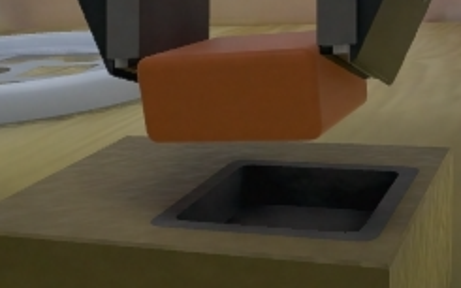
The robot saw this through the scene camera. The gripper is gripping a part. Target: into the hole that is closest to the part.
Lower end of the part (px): (263, 124)
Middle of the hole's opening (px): (293, 194)
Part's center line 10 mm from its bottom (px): (257, 67)
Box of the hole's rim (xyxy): [171, 164, 401, 233]
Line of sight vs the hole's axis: 71 deg
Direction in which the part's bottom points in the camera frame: [0.10, 0.95, 0.30]
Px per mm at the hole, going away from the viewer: 1.7
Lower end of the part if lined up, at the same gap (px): (289, 120)
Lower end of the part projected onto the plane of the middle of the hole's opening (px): (268, 199)
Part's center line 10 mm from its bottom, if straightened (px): (260, 68)

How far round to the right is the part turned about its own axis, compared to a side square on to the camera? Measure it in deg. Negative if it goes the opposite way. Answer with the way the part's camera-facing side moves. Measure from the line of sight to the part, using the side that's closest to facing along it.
-23

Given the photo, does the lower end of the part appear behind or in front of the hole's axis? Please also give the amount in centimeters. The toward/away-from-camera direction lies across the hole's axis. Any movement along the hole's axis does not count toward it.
In front, 0.19 cm

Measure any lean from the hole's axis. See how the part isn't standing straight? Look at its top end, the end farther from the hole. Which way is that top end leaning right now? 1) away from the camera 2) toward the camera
1
